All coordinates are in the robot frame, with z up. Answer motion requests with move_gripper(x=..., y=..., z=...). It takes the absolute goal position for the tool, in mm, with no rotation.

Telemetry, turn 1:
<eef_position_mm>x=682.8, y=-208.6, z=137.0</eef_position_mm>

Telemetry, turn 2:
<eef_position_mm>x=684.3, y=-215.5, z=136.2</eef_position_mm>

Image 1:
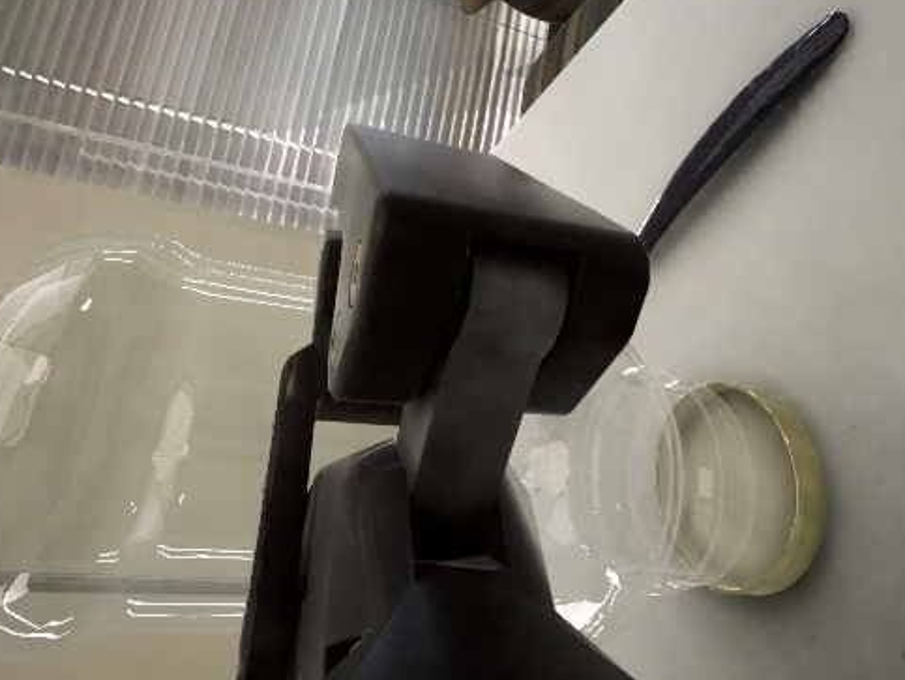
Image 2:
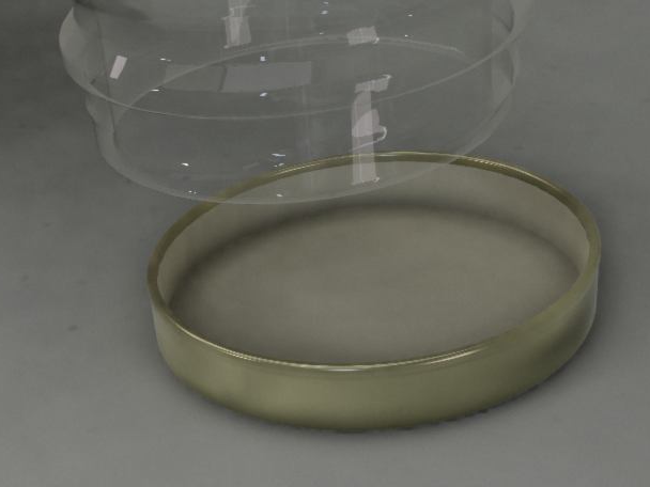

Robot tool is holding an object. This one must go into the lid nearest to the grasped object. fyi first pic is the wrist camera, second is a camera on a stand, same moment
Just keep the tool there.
move_gripper(x=684.3, y=-215.5, z=136.2)
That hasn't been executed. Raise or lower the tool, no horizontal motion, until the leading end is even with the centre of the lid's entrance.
move_gripper(x=684.3, y=-215.5, z=116.3)
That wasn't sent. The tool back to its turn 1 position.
move_gripper(x=682.8, y=-208.6, z=137.0)
